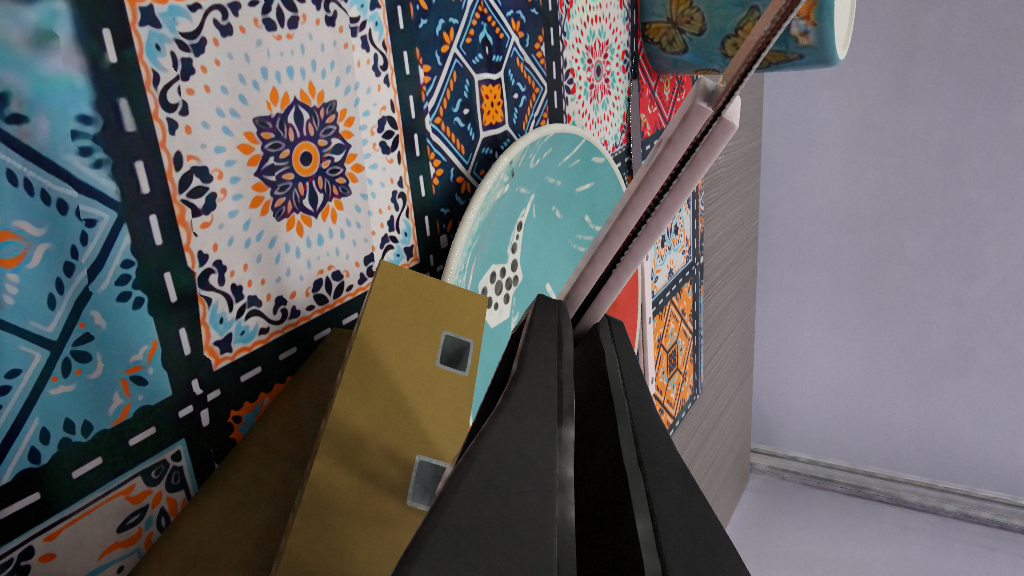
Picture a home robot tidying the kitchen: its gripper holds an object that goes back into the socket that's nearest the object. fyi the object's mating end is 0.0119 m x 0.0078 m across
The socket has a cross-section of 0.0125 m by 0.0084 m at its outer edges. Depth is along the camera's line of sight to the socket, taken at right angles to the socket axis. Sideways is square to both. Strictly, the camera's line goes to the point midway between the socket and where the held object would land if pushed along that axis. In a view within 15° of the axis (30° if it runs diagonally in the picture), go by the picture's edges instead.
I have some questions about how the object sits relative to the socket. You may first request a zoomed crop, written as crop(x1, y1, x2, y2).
crop(350, 406, 520, 576)
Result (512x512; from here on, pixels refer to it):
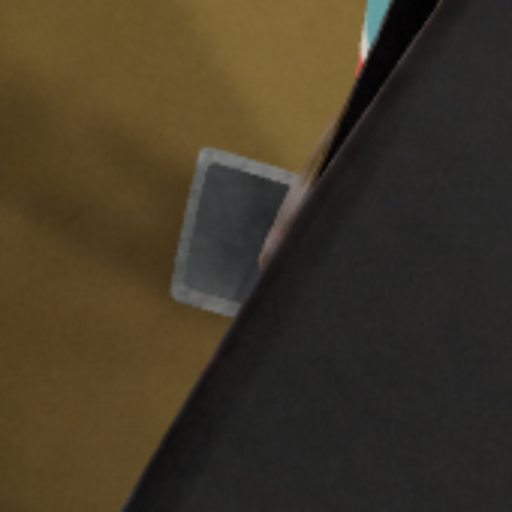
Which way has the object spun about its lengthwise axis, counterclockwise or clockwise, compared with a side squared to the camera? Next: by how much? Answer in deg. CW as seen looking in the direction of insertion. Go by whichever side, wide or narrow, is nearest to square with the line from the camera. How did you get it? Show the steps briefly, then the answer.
Across its leading end, its midline runs from [268, 231] to [352, 275]
Square to the camera, that would run from [271, 225] to [349, 281]
So it's rolled about 9° counterclockwise
=> 9° counterclockwise
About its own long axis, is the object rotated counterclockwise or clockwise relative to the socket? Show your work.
Across its leading end, its midline runs from [268, 231] to [352, 275]
Matched to the socket, that would run from [266, 239] to [354, 267]
So it's rolled about 12° clockwise
=> clockwise
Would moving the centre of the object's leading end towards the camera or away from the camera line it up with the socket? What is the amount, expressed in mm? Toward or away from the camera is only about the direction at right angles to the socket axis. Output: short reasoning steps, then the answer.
Leading end at [310, 253], socket at [242, 236]
Gap along the axis ≈ 6.1 mm
Pushed straight in, it lands at [286, 292]
Its miss has a component of 24.2 px towards the camera
Scale that way ≈ 10.21 px/mm
Offset = 24.2 / 10.21 = 2.4 mm
=> 2.4 mm away
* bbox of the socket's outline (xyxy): [181, 160, 300, 315]
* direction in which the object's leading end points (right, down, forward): [-0.39, 0.68, 0.62]
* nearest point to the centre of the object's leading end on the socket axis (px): [265, 196]
